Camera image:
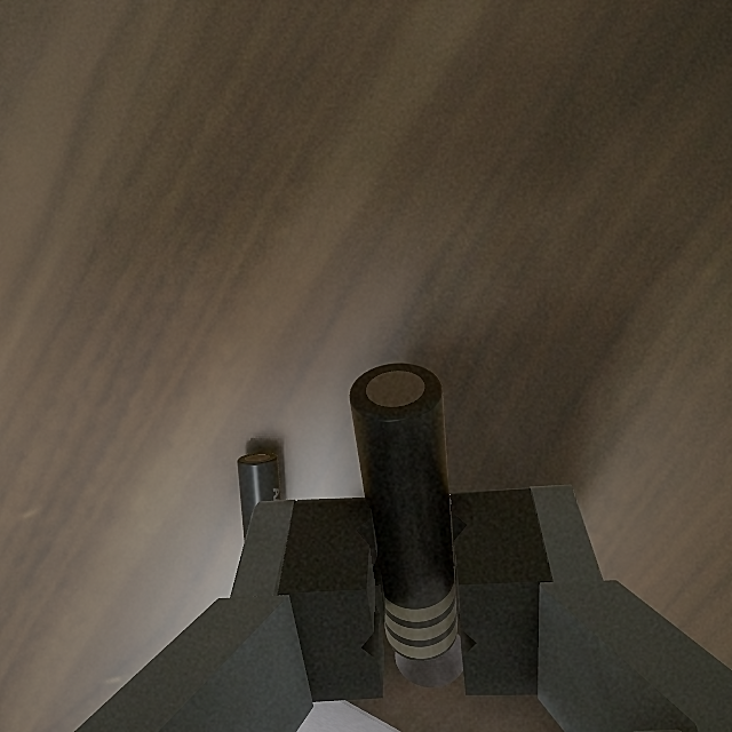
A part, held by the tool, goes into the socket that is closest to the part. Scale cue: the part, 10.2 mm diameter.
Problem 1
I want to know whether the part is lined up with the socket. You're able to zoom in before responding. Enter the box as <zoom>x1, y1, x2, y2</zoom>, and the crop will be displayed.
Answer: <zoom>210, 352, 590, 732</zoom>
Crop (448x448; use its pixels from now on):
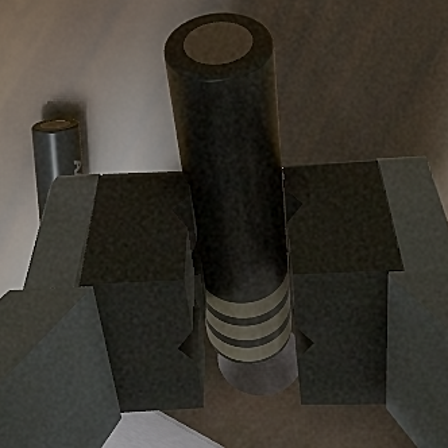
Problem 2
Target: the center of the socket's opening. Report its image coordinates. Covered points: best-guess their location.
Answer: (260, 356)
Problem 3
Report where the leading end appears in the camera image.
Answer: (249, 333)
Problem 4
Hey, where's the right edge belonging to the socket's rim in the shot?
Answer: (302, 354)
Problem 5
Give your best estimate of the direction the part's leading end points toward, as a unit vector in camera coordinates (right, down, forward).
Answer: [0.11, 0.81, 0.57]
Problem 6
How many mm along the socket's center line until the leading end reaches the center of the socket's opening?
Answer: 9 mm
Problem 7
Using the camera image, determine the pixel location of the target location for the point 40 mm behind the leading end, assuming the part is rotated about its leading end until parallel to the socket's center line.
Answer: (230, 78)
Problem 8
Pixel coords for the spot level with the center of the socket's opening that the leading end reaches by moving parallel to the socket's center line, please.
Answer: (253, 375)
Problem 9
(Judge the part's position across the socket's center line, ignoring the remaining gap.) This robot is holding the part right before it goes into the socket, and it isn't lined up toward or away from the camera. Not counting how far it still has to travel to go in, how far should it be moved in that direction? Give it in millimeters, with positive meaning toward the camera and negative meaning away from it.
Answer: -3 mm
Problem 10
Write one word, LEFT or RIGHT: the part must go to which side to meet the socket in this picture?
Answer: RIGHT
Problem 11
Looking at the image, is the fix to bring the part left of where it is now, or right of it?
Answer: The fix is to bring it right.
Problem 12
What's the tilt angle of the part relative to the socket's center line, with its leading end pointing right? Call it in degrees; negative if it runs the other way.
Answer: 1
